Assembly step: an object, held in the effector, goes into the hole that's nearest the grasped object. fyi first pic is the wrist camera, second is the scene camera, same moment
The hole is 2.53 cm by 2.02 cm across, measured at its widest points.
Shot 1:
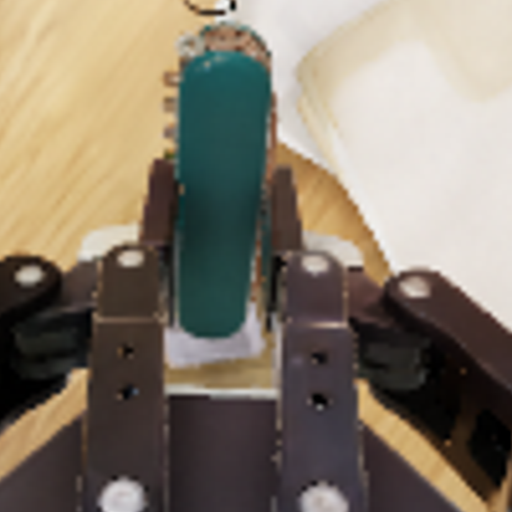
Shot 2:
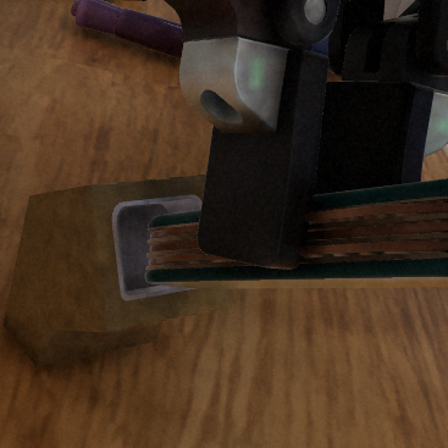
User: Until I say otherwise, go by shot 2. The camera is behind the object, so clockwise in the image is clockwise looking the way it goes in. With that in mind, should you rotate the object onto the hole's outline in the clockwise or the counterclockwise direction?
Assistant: Rotate it in the counterclockwise direction.
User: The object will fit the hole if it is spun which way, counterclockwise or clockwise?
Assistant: counterclockwise
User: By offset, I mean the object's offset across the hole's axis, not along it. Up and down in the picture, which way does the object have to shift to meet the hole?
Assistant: Up
